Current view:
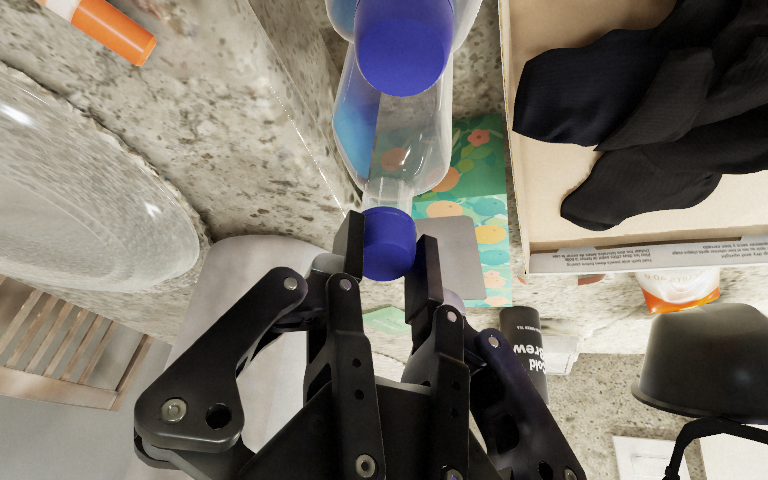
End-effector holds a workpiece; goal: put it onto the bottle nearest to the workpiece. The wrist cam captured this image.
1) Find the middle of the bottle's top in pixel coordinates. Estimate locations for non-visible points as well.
(384, 220)
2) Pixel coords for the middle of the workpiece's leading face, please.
(383, 230)
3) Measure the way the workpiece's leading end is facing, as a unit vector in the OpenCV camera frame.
[-0.01, -0.69, 0.72]
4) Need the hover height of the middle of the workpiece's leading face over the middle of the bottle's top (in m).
0.0074
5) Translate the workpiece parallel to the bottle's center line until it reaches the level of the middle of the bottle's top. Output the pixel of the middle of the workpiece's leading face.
(384, 217)
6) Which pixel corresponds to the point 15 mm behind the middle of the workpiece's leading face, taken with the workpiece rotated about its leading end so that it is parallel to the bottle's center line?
(380, 257)
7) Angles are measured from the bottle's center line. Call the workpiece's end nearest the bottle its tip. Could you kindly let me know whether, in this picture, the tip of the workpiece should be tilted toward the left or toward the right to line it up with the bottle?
The tip should be tilted toward the right.
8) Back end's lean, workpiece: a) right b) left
a
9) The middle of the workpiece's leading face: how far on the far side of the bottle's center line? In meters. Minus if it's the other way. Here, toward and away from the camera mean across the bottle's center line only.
-0.0022
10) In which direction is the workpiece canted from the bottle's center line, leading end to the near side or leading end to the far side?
Far side
